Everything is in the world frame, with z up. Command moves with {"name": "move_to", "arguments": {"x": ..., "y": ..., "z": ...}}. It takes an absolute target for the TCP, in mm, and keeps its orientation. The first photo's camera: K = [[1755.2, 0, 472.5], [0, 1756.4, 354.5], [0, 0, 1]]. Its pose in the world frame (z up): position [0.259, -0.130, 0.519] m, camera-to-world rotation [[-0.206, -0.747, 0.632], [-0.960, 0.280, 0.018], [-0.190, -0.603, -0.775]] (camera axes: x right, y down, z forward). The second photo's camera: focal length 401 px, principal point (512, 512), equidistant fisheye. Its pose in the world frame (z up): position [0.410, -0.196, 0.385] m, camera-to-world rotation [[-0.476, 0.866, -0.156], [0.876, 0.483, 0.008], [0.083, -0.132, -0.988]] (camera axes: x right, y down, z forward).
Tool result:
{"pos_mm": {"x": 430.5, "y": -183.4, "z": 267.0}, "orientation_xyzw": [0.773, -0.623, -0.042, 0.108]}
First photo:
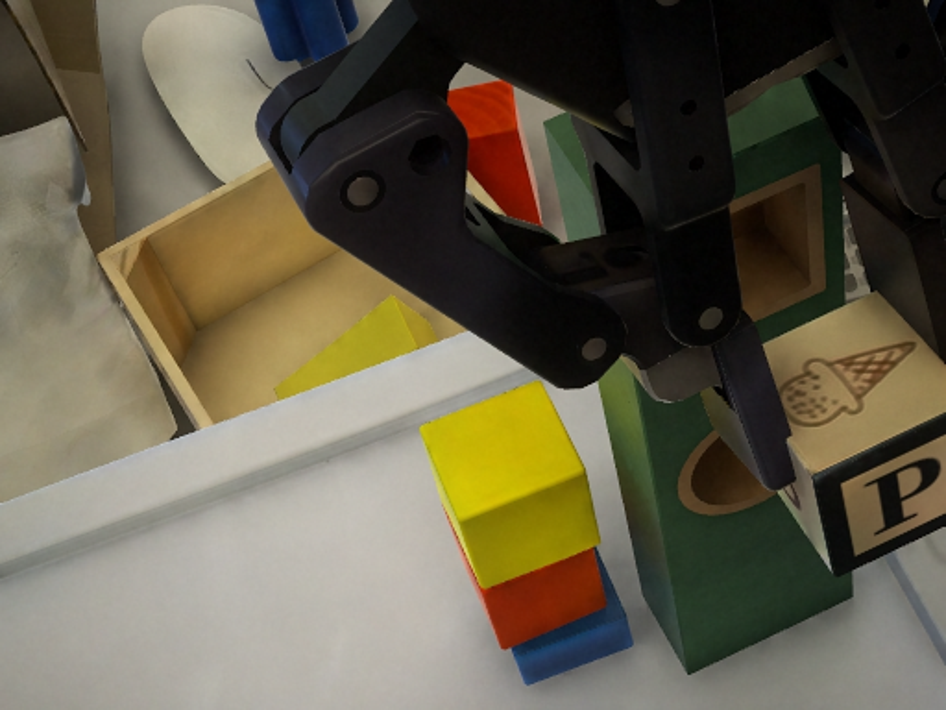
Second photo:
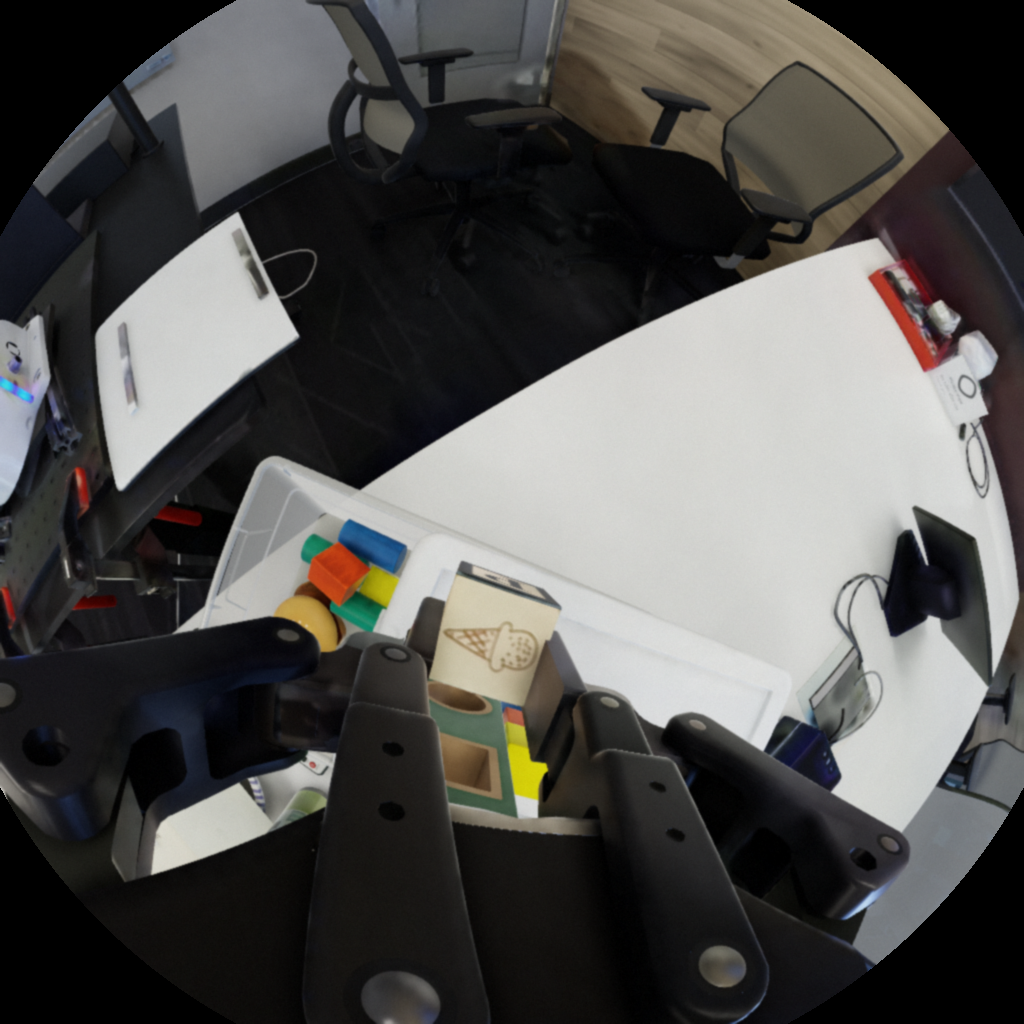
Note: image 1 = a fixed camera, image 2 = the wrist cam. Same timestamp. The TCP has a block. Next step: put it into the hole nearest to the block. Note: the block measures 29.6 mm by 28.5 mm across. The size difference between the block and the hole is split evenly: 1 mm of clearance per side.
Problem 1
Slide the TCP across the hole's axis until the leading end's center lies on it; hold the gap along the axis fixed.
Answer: {"name": "move_to", "arguments": {"x": 430.6, "y": -183.7, "z": 264.1}}

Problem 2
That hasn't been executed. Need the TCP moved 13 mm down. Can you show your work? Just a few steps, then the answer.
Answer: Now at {"x": 430.5, "y": -183.4, "z": 267.0}
Move by {"x": 0.0, "y": 0.0, "z": -13.0}
x: 430.5 + 0.0 = 430.5
y: -183.4 + 0.0 = -183.4
z: 267.0 - 13.0 = 254.0
So: {"name": "move_to", "arguments": {"x": 430.5, "y": -183.4, "z": 254.0}}
